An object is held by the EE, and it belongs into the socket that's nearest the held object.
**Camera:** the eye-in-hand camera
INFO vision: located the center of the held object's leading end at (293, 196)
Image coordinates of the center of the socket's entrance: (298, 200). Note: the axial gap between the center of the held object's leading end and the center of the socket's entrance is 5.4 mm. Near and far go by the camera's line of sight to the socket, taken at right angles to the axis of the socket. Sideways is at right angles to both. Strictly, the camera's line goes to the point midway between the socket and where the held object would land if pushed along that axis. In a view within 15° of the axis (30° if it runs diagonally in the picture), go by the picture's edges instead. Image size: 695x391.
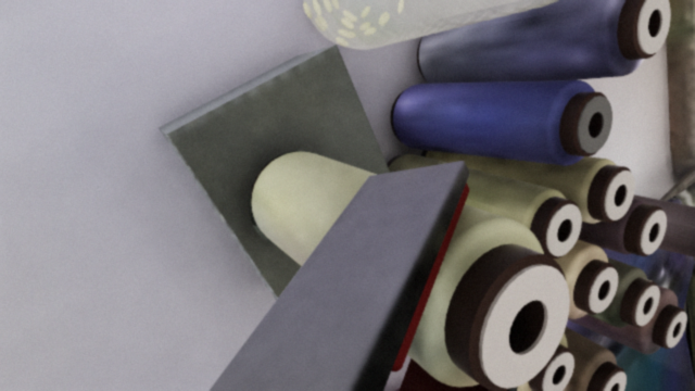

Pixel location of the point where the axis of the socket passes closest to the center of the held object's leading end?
(303, 203)
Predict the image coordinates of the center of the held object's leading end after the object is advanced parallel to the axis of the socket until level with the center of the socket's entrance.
(289, 194)
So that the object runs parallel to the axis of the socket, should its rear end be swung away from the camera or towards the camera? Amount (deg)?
away, 1°
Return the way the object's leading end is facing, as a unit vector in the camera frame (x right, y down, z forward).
[-0.47, -0.19, 0.86]
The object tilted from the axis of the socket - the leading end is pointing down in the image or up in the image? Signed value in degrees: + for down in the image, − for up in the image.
+1
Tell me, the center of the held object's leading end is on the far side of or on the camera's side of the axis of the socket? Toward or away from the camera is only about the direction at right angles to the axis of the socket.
camera's side
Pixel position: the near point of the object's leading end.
(257, 175)
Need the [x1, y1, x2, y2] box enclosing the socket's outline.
[248, 150, 343, 249]
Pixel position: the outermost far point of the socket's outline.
(336, 222)
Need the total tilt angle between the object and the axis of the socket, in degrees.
1°
